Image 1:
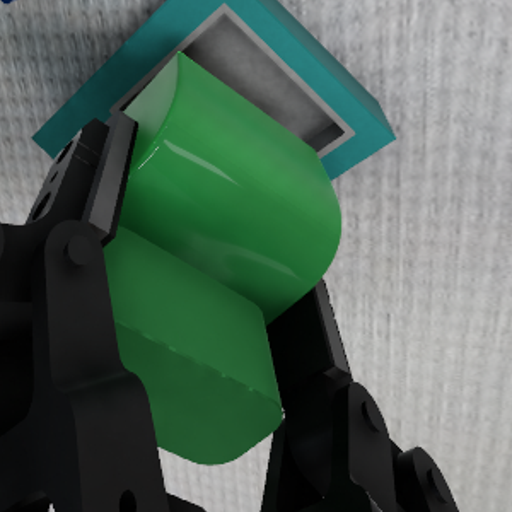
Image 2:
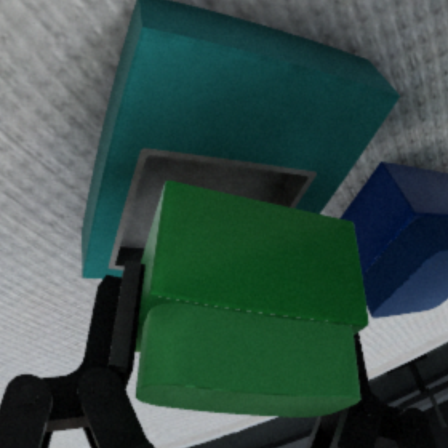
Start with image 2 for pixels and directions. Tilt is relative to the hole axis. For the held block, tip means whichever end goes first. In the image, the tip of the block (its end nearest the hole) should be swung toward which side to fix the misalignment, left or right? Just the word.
left

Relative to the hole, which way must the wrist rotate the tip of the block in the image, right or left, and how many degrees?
Left, 14.5 degrees

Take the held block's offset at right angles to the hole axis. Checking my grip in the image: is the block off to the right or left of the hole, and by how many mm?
Right, 7 mm

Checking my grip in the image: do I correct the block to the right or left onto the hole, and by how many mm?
Left, 7 mm

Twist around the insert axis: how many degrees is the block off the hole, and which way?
3.5°, counterclockwise

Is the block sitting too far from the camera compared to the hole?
No

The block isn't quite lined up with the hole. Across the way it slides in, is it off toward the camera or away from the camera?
toward
